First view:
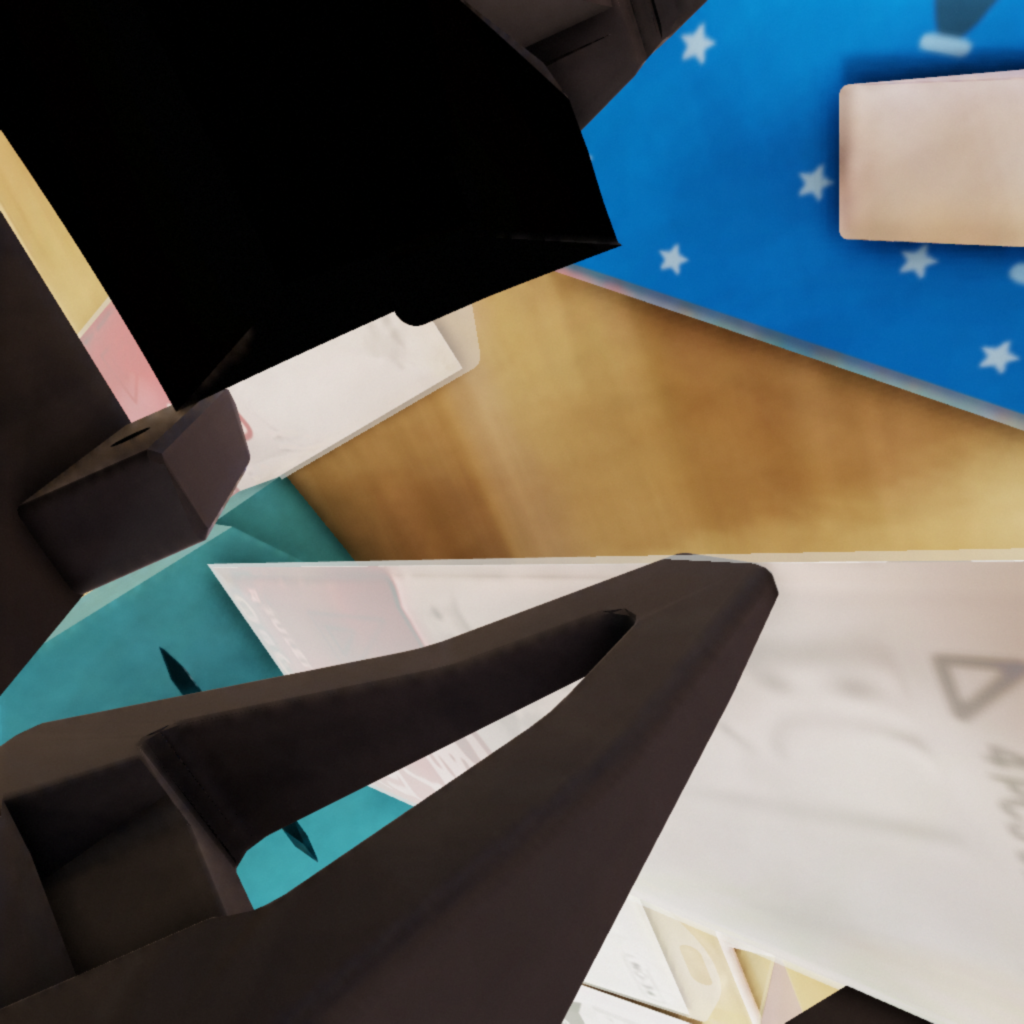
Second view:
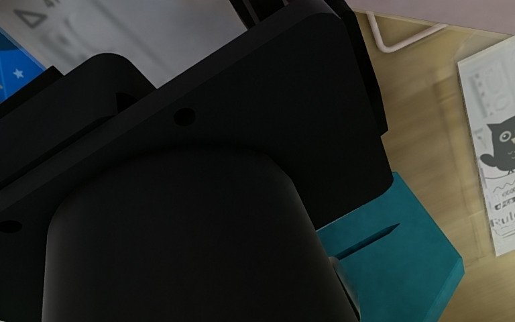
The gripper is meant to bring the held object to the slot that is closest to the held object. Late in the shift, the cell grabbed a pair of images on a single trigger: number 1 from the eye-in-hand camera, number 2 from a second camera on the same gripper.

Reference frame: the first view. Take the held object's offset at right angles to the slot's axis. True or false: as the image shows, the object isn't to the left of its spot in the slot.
True

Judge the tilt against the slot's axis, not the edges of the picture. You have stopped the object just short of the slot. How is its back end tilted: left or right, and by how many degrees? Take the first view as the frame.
Right, 7°

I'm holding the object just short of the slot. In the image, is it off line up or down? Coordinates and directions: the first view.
up

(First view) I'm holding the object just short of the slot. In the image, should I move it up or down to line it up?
down

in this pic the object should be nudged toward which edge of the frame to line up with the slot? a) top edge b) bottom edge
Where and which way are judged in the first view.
b

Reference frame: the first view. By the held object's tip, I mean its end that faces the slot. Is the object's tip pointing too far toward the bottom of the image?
Yes

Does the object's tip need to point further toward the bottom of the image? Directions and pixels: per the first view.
No

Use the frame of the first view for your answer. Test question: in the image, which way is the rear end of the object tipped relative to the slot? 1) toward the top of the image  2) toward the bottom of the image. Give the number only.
1
